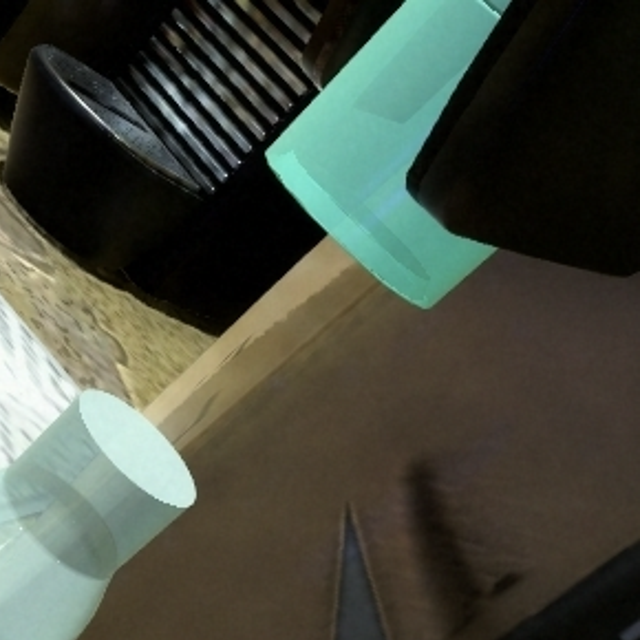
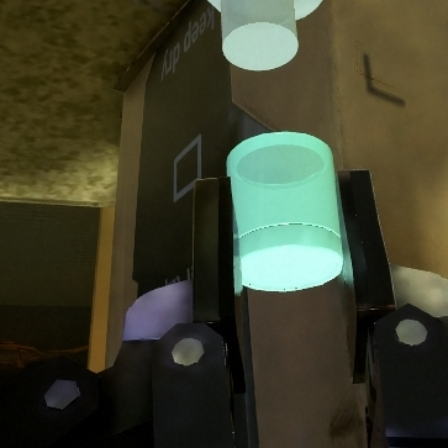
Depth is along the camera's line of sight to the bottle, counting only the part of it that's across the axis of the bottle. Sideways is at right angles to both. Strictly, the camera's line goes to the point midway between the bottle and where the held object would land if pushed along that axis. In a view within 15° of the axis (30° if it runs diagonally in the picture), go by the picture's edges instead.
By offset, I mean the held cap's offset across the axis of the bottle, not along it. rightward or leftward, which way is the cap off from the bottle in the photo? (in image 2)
rightward
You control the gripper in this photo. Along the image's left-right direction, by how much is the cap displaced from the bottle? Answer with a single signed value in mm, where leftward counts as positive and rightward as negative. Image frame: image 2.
-2 mm
